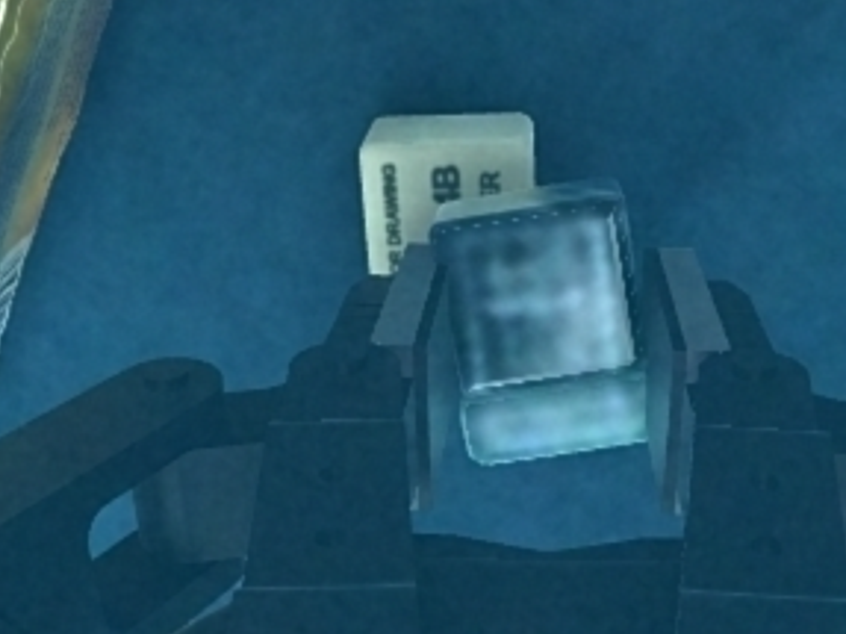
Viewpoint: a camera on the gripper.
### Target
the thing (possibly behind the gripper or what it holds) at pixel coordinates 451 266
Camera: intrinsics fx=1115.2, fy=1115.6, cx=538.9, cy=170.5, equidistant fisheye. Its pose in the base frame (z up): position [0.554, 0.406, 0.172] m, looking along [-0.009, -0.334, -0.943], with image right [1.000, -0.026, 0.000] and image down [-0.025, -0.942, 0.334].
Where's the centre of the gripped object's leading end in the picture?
(546, 302)
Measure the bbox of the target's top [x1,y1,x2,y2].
[358, 141, 537, 379]
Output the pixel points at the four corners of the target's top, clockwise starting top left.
(358, 146), (530, 141), (537, 376), (379, 379)
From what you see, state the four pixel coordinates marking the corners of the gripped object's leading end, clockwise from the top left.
(435, 201), (618, 172), (652, 396), (478, 422)
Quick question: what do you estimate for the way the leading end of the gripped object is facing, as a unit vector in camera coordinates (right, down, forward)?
[0.01, -0.18, 0.98]
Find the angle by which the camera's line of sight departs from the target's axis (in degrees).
25 degrees
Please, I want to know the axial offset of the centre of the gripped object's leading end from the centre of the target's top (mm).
6 mm
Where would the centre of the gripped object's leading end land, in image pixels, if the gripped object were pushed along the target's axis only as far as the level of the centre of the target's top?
(546, 284)
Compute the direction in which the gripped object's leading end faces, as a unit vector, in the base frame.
[0.01, -0.15, -0.99]
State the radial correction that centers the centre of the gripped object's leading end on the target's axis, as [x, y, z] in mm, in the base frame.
[-14.5, 3.4, 0.0]
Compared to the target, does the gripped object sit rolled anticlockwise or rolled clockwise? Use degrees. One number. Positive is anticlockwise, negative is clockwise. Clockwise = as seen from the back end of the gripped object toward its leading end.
8
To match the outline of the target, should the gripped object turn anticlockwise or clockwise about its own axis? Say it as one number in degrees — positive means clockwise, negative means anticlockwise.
8
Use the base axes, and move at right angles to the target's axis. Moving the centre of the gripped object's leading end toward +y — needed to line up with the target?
yes
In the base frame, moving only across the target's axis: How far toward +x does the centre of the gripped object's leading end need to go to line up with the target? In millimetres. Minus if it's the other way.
-15
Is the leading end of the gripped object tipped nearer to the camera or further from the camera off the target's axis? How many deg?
further, 9 degrees
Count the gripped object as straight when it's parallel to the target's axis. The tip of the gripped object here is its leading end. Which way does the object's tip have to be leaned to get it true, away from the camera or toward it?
Toward
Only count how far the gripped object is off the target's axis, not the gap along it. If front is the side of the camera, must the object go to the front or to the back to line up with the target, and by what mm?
To the front, 2 mm.
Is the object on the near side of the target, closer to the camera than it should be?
No
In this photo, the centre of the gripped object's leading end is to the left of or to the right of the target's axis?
right
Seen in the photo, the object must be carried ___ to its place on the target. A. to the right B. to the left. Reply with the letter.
B
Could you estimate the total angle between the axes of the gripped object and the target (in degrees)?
9 degrees
